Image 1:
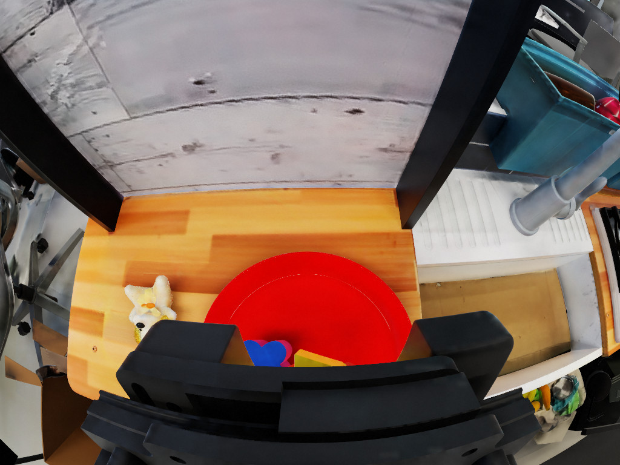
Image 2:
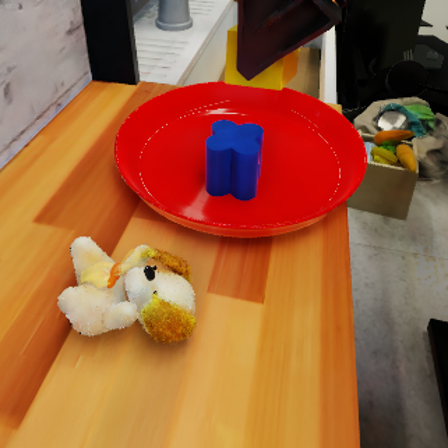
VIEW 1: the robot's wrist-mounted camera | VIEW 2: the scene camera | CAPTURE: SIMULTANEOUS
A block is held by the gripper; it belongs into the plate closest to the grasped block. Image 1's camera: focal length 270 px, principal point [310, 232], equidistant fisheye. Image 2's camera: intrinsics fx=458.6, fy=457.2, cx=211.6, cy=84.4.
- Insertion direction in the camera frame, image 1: [0.01, 0.37, 0.93]
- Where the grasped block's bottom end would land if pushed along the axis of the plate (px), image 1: [320, 375]
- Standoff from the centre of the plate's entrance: 44.3 mm

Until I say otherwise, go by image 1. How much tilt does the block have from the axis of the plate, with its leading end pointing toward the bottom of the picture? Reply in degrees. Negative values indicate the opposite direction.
-1
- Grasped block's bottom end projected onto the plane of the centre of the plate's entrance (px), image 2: [257, 131]

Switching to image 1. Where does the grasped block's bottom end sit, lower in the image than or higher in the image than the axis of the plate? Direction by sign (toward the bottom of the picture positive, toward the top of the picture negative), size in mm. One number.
12.3
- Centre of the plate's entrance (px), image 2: [239, 136]
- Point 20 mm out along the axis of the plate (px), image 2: [240, 113]
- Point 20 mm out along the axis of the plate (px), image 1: [305, 362]
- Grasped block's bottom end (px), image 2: [261, 79]
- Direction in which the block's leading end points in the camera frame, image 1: [0.03, 0.36, 0.93]
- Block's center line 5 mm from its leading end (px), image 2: [261, 72]
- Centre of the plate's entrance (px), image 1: [306, 360]

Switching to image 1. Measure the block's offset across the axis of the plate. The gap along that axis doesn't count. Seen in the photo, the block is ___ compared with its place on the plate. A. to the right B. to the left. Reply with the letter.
A

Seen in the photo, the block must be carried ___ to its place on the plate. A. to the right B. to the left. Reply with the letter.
B
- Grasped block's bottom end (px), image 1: [321, 385]

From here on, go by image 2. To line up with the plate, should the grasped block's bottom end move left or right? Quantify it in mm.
13.6 mm left
